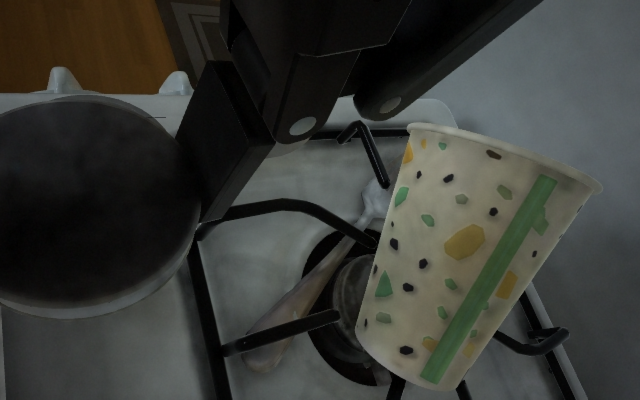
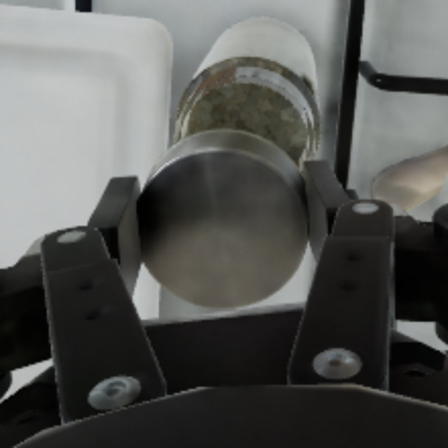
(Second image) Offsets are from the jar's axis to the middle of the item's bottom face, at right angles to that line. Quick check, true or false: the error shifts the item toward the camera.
False
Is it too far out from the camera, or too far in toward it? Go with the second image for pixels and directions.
Too far out from the camera, 17.2 mm.
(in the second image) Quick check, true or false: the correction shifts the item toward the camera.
True
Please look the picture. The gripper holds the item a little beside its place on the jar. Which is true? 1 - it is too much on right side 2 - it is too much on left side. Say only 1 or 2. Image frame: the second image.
2
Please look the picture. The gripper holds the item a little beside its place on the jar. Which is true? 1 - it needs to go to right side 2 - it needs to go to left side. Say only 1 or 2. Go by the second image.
1
